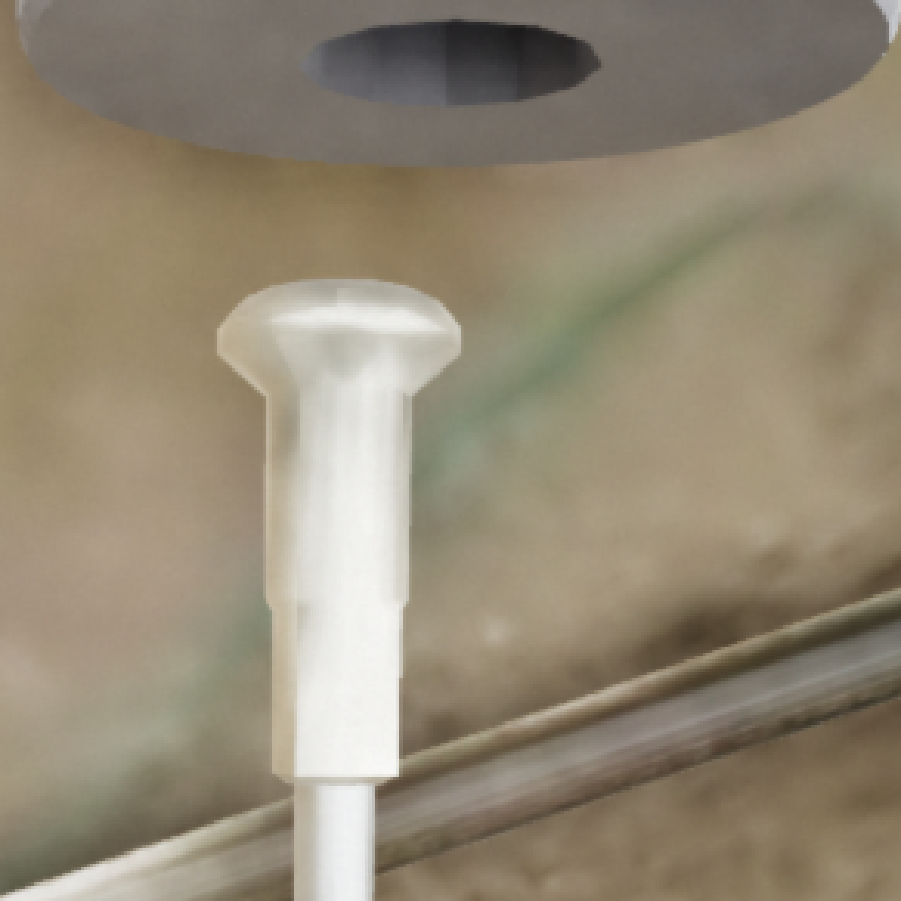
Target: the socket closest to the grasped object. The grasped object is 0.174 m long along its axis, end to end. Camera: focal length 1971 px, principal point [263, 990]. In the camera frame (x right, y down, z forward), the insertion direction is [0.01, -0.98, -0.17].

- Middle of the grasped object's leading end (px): [339, 287]
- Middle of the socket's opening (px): [449, 66]
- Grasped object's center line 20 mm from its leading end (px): [334, 819]
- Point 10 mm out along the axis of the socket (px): [441, 360]
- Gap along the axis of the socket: 6.9 mm
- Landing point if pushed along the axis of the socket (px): [343, 91]
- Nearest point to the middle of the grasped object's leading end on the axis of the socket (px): [444, 272]
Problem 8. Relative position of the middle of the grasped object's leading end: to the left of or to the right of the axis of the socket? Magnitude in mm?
Left, 3.8 mm
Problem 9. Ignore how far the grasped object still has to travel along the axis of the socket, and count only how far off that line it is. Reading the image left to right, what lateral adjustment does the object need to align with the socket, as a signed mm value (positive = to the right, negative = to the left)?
+3.8 mm
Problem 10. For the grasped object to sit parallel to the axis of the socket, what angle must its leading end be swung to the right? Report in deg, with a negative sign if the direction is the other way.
+1
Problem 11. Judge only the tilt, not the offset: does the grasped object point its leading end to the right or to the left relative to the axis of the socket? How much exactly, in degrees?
Left, 1°
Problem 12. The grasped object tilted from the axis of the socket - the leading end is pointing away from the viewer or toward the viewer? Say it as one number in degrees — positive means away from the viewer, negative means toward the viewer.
+1
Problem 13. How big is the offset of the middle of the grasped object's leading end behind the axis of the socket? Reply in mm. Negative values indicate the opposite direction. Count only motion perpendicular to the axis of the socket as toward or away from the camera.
+3.1
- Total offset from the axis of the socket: 5.0 mm
